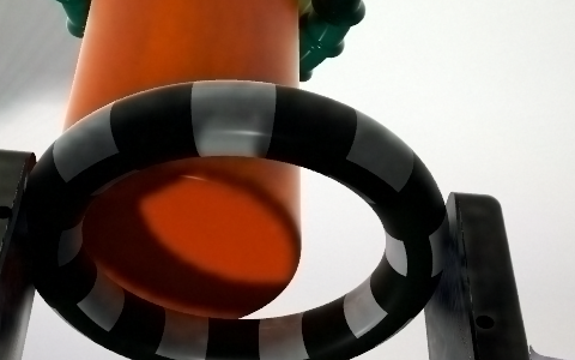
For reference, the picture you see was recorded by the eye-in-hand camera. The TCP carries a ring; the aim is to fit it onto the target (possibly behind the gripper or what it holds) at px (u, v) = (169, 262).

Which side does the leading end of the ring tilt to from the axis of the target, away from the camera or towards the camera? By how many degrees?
Towards, 0.6°
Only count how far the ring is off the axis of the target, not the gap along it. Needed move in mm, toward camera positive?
-13.7 mm
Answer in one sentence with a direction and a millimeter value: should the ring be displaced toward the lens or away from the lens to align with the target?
It should be displaced 13.7 mm away from the lens.
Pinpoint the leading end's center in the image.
(234, 221)
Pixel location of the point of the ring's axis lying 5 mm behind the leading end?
(233, 249)
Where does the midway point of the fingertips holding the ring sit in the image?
(236, 193)
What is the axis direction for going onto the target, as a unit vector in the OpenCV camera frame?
[0.02, -0.76, 0.65]
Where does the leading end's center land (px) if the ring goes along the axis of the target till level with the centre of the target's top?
(235, 209)
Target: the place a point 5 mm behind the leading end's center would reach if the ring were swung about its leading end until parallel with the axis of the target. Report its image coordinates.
(233, 248)
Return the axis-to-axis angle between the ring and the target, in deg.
0.8°
